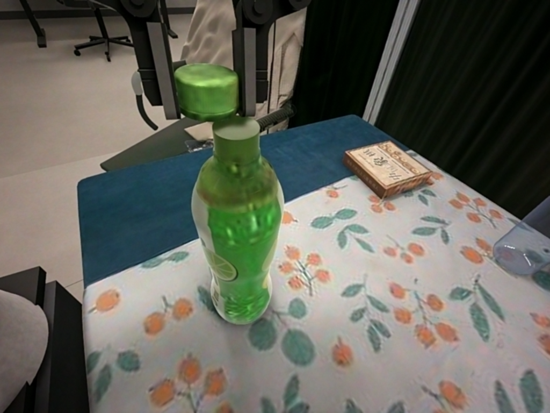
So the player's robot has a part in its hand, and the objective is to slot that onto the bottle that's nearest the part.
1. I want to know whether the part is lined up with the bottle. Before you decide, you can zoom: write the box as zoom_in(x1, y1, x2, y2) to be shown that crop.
zoom_in(110, 40, 280, 210)
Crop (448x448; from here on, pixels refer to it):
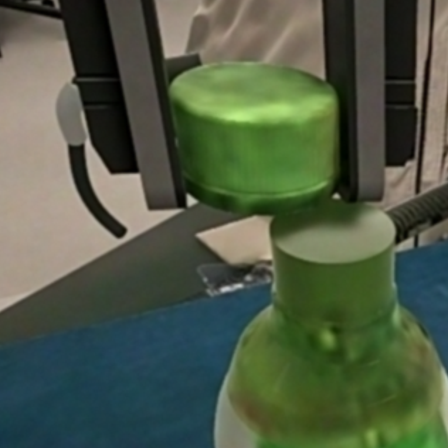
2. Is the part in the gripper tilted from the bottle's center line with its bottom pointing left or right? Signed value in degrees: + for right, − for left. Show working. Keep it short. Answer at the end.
Bottom at x=261, y=178
10 mm back along its center line: x=258, y=127
If it were straight, that would be at x=256, y=127
The difference has a component of 2.0 px right
At about 5.53 px/mm, that's 2.0 / 5.53 = 0.4 mm
Its rear end leans asin(0.4 / 10) = 2° that way, so its bottom points left
Answer: -2
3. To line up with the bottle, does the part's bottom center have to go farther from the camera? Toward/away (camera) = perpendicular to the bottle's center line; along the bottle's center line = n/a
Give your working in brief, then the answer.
Bottom at x=261, y=178, bottle at x=332, y=228
Gap along the axis ≈ 7.5 mm
Pushed straight on, it lands at x=265, y=214
Its miss has a component of 14.8 px farther from the camera
Scale that way ≈ 2.49 px/mm
Offset = 14.8 / 2.49 = 5.9 mm
Answer: No
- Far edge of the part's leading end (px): x=261, y=146
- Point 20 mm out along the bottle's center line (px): x=329, y=127
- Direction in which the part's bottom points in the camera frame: [-0.11, 0.70, 0.71]
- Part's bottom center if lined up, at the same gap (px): x=331, y=192
